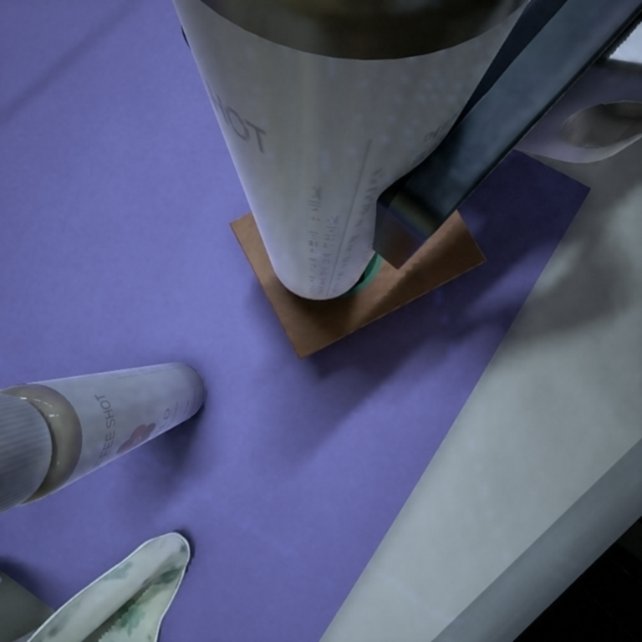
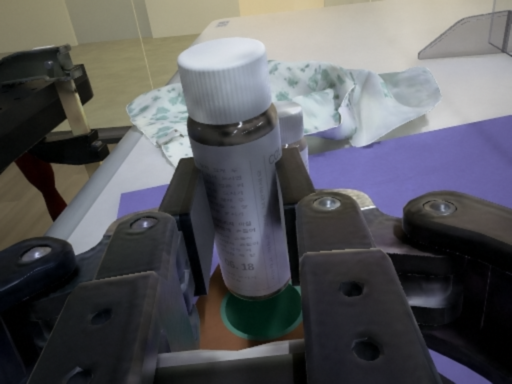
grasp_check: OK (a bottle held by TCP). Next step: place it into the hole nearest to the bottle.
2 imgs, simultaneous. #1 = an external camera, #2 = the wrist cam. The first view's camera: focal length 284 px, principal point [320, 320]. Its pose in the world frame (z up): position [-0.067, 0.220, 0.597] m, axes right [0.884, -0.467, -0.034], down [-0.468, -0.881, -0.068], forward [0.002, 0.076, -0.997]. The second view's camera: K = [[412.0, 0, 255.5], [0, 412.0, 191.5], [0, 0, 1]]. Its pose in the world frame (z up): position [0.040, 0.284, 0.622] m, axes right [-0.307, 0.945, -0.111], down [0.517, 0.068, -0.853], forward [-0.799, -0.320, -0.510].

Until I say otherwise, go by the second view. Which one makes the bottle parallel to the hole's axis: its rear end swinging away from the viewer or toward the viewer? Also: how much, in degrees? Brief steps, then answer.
If it were straight, the bottle would be seen about 48° from end-on
It's seen about 42° from end-on
Its rear end leans 48 - 42 = 6° toward the viewer, so its lower end points away from the viewer
Answer: 6° away
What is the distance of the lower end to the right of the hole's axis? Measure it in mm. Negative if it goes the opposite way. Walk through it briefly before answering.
Lower end at [258, 275], hole at [263, 304]
Gap along the axis ≈ 7.7 mm
Pushed straight in, it lands at [260, 291]
Its miss has a component of 1.0 px to the left
Scale that way ≈ 2.87 px/mm
Offset = 1.0 / 2.87 = 0.3 mm
Answer: -0.3
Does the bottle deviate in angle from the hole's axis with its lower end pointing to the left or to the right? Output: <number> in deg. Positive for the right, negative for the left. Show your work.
Lower end at [258, 275]
50 mm back along its center line: [237, 152]
If it were straight, that would be at [239, 143]
The difference has a component of 2.6 px to the left
At about 3.59 px/mm, that's 2.6 / 3.59 = 0.7 mm
Its rear end leans asin(0.7 / 50) = 1° that way, so its lower end points to the right
Answer: +1
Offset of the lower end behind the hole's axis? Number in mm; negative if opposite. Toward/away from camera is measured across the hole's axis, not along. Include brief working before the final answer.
The second view: lower end at [258, 275], hole at [263, 304]
The first view: lower end at [318, 257], hole at [332, 247]
Let g be the gap along the axis, d the offset away from the second view's camera, and s the offset to the right in the second view
s ≈ -0.4 mm
In the second view it looks 9.9 mm out along the axis: 0.7 g + 0.72 d = 9.9
In the first view it looks -2.5 mm out along the axis: 0.31 g - 0.75 d + 0.58 s = -2.5
Solving: g = 7.7 mm, d = 6.2 mm
Answer: +6.2
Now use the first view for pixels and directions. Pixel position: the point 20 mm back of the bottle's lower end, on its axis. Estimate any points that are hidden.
[321, 220]
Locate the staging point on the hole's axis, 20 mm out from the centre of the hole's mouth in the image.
[332, 218]
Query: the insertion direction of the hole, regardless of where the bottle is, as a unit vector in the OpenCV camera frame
[0.03, 0.07, 1.00]
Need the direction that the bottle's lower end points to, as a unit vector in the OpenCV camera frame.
[-0.04, 0.14, 0.99]
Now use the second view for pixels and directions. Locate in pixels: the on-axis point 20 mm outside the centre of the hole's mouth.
[257, 259]
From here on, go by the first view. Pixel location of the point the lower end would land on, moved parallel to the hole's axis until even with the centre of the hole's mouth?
[319, 265]
